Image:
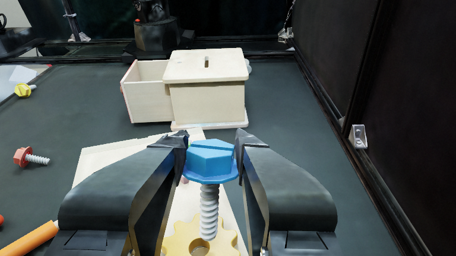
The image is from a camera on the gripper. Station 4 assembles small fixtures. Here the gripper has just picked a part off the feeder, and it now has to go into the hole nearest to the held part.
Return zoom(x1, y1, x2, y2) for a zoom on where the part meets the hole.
zoom(130, 126, 260, 256)
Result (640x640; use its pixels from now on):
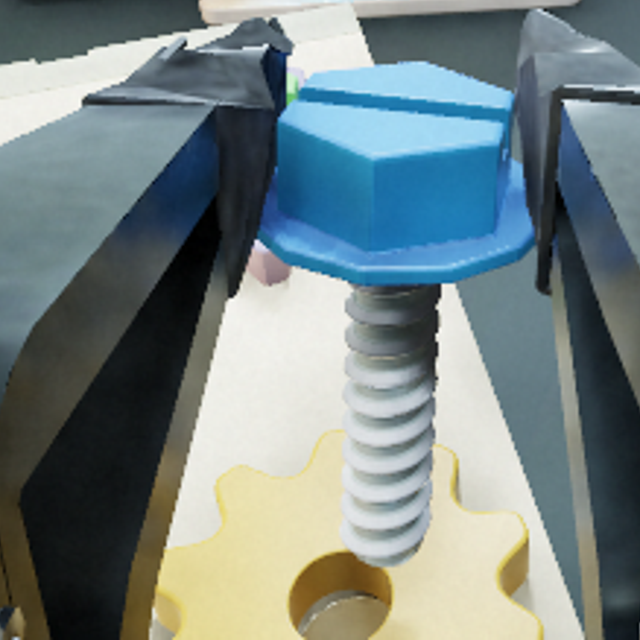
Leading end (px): (384, 536)
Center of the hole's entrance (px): (340, 598)
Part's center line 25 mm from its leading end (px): (390, 366)
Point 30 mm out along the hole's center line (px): (318, 454)
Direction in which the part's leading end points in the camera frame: [-0.05, 0.94, 0.33]
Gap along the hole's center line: 12.7 mm
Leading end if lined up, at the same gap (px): (331, 541)
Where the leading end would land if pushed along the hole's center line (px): (391, 594)

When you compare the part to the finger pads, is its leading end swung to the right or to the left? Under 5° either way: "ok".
ok

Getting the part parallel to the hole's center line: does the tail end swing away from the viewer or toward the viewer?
Toward

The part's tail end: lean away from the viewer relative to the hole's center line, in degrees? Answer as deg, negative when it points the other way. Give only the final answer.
+15

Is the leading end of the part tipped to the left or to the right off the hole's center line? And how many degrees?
7° left

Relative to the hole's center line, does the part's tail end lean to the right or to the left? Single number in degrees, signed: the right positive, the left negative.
+7

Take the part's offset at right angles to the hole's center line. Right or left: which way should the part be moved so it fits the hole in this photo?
left
